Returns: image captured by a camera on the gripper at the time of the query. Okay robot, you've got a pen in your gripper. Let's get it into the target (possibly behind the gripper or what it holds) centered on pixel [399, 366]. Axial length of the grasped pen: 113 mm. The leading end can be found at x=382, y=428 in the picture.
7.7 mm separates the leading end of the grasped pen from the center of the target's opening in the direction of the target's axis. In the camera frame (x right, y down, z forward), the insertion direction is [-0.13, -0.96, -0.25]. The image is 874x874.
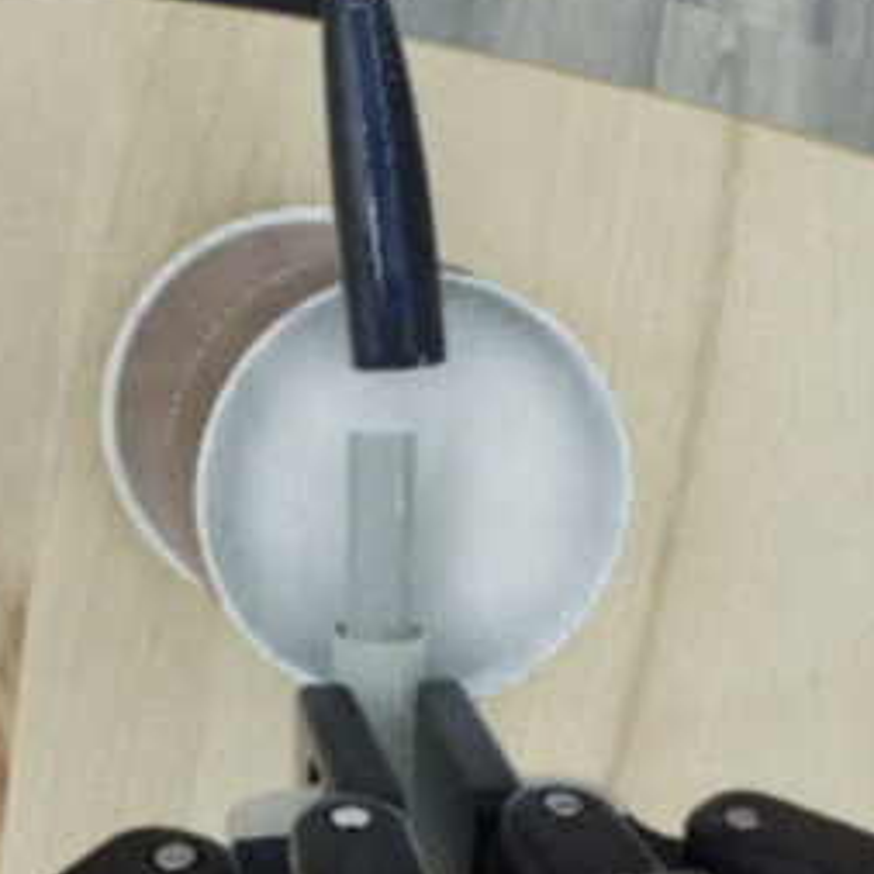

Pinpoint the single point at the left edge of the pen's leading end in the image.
x=347, y=427
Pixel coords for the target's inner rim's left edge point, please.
x=359, y=370
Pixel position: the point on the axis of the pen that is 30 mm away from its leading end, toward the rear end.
x=378, y=654
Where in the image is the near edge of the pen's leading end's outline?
x=382, y=433
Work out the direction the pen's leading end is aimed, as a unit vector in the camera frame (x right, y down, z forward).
[-0.02, -0.96, -0.27]
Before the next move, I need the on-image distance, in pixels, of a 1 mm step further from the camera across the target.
0.7
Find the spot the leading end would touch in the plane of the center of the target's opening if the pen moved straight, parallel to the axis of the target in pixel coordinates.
x=376, y=368
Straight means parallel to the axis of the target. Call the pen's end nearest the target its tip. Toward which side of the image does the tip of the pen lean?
Right
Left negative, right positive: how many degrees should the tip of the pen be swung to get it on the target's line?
-6°
